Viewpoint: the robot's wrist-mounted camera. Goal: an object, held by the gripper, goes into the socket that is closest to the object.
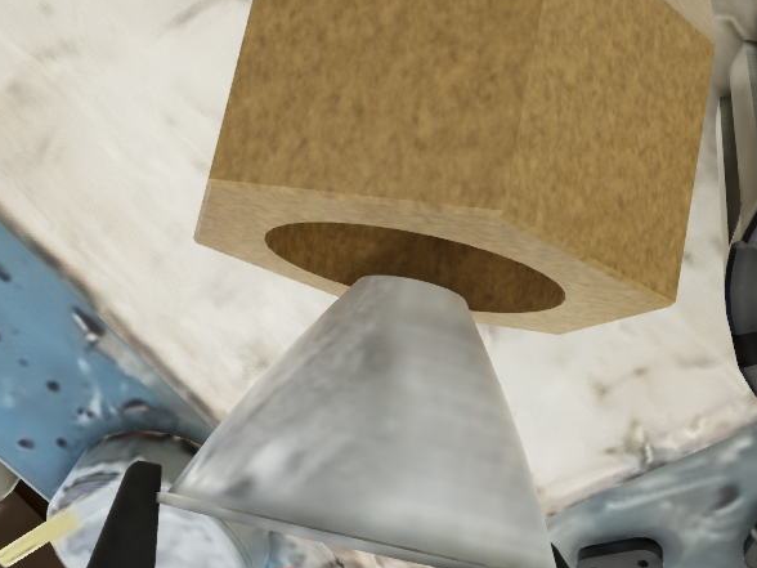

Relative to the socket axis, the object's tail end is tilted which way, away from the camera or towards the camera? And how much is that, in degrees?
Towards, 2 degrees

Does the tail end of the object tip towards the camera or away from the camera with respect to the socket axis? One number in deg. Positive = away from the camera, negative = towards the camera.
-2

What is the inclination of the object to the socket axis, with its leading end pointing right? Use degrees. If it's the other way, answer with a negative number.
0

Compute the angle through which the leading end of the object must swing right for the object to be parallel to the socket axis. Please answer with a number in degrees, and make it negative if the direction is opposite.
0

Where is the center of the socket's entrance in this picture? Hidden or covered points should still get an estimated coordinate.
(412, 272)

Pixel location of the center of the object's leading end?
(411, 292)

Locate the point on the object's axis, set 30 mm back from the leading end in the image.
(360, 536)

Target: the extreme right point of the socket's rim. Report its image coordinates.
(563, 302)

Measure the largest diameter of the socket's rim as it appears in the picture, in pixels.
307 px

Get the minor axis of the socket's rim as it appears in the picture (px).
69 px

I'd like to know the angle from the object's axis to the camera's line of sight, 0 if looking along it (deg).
77 degrees

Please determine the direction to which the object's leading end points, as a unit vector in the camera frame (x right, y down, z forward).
[0.21, -0.95, 0.21]

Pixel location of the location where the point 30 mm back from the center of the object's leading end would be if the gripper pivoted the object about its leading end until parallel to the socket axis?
(361, 536)

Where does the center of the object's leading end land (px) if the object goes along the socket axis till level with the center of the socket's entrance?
(415, 275)

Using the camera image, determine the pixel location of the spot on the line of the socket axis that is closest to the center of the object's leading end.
(409, 289)

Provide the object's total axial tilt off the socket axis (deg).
2 degrees
